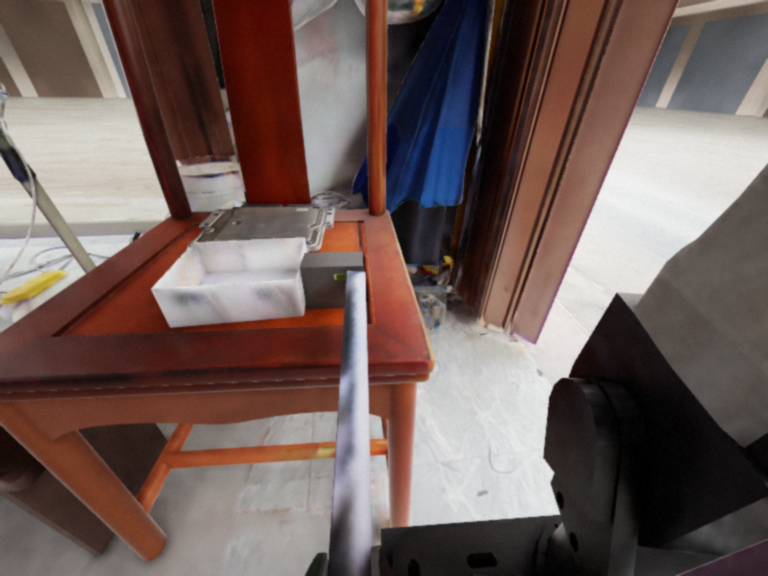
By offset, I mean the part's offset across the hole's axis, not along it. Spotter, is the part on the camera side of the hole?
Yes
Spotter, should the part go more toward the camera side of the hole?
No
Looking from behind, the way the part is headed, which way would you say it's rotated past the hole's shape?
Clockwise.
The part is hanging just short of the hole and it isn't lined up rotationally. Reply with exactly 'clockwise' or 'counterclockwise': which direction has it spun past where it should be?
clockwise
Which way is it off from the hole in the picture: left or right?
Right
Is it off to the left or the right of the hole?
right
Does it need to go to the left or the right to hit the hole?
left
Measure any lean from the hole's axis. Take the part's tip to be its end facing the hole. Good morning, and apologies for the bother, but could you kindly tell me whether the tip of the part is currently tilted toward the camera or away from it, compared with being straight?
Toward
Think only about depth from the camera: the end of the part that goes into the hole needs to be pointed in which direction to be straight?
Away from the camera
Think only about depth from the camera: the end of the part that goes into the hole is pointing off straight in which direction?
Toward the camera
